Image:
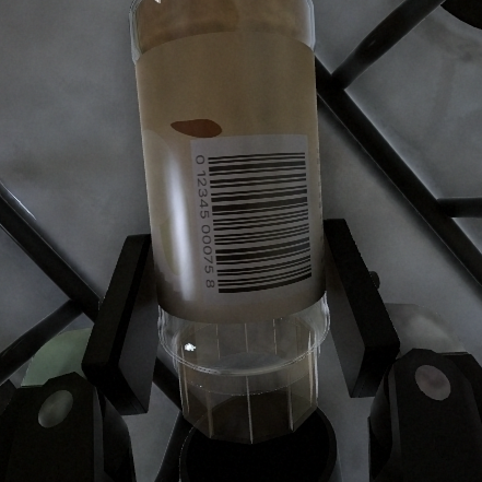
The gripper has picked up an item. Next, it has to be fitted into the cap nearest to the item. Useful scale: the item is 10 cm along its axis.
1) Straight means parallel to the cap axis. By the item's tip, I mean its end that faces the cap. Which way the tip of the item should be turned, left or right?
It should be turned to the right.
